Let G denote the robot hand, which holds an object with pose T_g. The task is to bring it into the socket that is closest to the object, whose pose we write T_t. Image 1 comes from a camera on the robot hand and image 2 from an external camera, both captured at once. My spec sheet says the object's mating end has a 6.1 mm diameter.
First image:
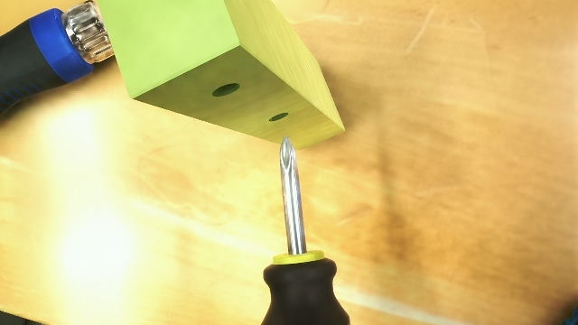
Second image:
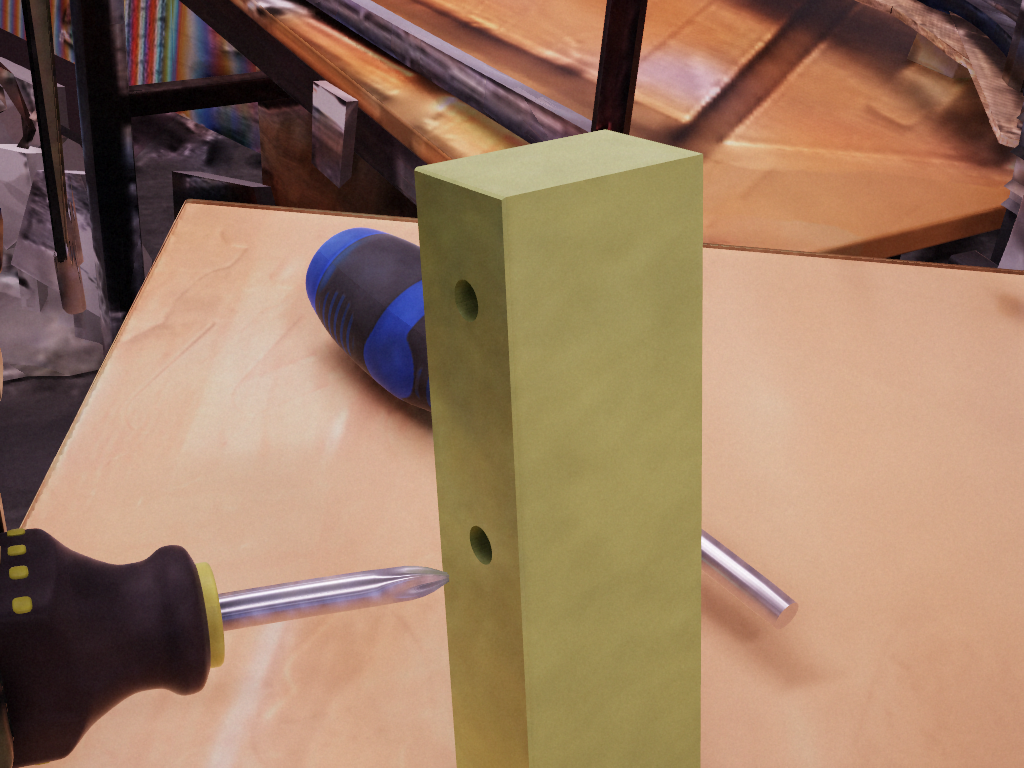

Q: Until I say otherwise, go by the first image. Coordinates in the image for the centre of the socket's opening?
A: x=278, y=117
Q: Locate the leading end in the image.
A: x=285, y=136
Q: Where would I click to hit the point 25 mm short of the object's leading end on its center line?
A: x=293, y=210
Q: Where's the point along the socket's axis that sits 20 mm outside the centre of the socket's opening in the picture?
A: x=300, y=173
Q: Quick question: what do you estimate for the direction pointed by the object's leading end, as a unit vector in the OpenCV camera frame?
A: [-0.10, -0.99, 0.14]
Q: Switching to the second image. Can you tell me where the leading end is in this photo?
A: x=448, y=576
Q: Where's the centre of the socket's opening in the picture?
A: x=480, y=545
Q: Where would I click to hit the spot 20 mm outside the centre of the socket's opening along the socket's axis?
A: x=377, y=582
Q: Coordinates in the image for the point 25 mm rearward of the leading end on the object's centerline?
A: x=301, y=599
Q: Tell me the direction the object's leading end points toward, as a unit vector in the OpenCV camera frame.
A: [0.94, -0.11, 0.32]
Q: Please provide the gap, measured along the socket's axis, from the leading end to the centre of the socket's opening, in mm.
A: 6.1 mm
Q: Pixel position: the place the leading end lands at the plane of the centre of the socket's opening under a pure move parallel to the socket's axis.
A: x=478, y=565
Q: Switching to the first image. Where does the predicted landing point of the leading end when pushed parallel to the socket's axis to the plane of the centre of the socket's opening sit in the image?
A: x=279, y=120
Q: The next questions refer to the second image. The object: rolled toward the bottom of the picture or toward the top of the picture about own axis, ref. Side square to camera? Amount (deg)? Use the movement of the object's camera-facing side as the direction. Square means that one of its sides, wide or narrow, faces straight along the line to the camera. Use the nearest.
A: Down, 26°
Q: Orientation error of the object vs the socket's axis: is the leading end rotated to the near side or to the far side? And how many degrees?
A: Near side, 11°
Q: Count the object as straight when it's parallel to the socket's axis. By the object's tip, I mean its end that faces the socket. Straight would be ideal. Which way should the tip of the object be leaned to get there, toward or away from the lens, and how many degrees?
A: Away from the lens, 11°
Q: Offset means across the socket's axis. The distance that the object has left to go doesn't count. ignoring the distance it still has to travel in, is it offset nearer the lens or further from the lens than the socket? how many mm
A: further from the lens, 3.2 mm
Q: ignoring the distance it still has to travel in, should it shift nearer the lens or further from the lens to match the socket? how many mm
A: nearer the lens, 3.2 mm
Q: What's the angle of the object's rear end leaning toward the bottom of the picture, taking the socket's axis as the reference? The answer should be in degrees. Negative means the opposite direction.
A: -11
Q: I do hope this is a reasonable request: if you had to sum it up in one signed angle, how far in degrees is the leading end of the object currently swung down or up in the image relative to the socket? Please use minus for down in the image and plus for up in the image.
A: -11°
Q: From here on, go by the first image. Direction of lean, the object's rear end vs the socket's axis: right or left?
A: Left
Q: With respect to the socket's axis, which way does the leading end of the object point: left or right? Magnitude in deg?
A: Right, 15°
